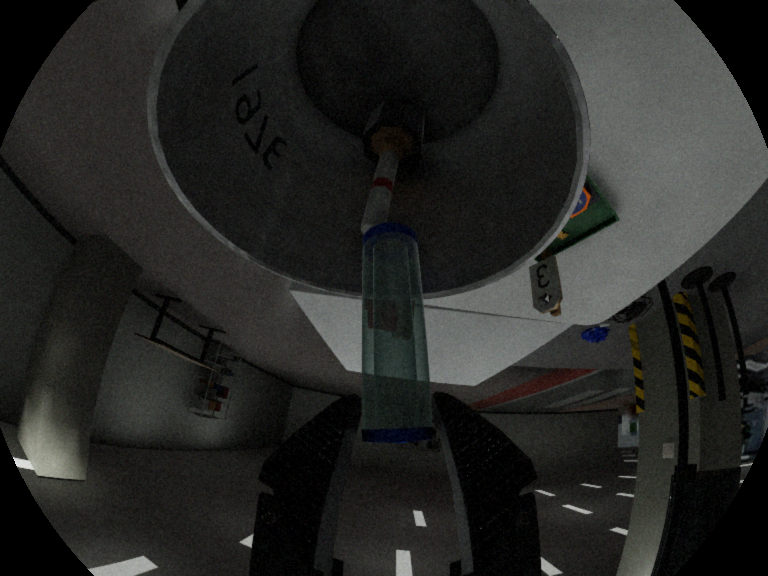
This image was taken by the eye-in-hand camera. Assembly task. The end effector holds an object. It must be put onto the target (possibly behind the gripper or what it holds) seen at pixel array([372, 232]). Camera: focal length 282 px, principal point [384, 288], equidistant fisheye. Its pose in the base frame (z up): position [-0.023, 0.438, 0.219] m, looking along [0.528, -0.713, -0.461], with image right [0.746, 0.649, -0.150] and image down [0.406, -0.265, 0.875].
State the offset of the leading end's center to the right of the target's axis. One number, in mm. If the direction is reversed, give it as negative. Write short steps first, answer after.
Leading end at [389, 239], target at [372, 232]
Gap along the axis ≈ 3.0 mm
Pushed straight on, it lands at [390, 235]
Its miss has a component of 19.0 px right
Scale that way ≈ 1.91 px/mm
Offset = 19.0 / 1.91 = 9.9 mm
Final answer: +9.9

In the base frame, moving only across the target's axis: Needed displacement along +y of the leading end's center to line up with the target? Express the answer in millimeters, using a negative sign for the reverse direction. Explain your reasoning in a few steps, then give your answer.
Move right ≈ -9.9 mm, along [0.83, 0.55, 0.00]
Move to the far side ≈ 0.2 mm, along [0.55, -0.83, 0.00]
y: -9.9 × 0.55 + 0.2 × -0.83 = -5.6 mm
Final answer: -5.6

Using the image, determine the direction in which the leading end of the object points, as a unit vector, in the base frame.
[-0.13, -0.12, -0.98]

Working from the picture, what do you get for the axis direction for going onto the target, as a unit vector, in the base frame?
[0.00, 0.00, -1.00]

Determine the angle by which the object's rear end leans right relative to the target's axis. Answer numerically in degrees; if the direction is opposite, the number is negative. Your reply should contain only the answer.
+10

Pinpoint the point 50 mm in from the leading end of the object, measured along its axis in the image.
[393, 332]

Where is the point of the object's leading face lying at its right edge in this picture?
[416, 241]

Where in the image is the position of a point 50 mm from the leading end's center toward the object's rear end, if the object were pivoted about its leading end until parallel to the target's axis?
[373, 331]
